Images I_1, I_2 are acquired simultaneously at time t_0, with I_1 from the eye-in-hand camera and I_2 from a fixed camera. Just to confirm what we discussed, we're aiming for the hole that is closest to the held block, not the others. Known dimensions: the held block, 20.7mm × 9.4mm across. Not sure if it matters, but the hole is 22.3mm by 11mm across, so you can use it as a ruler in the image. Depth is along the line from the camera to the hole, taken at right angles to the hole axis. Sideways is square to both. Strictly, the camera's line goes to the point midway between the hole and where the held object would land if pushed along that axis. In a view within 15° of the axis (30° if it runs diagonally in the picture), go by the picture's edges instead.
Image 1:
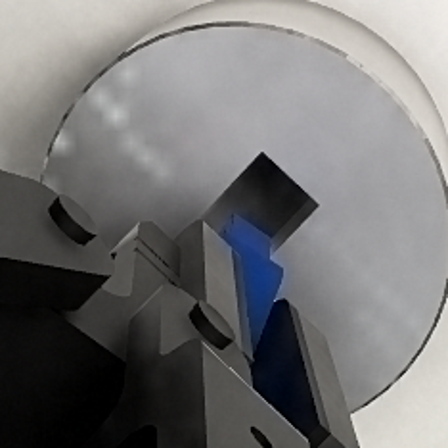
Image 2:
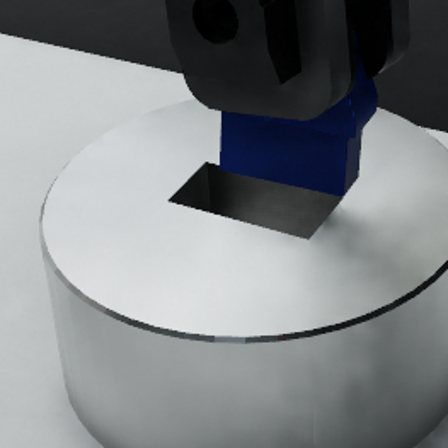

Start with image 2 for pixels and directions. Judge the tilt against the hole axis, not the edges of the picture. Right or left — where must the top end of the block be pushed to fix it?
It must be pushed to the left.
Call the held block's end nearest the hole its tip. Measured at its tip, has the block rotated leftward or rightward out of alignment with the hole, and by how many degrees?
Leftward, 5.3°
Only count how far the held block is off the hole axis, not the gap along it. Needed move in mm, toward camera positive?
-1 mm
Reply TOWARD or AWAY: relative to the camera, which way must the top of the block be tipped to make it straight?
TOWARD
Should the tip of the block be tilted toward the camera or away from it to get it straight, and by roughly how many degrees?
Away from the camera, 6.2°
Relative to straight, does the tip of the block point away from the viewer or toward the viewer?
toward
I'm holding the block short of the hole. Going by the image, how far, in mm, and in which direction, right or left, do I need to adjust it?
5 mm, left
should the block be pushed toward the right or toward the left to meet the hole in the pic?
toward the left
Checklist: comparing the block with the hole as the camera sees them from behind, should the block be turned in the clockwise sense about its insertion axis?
Yes
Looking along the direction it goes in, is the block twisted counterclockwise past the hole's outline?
Yes.
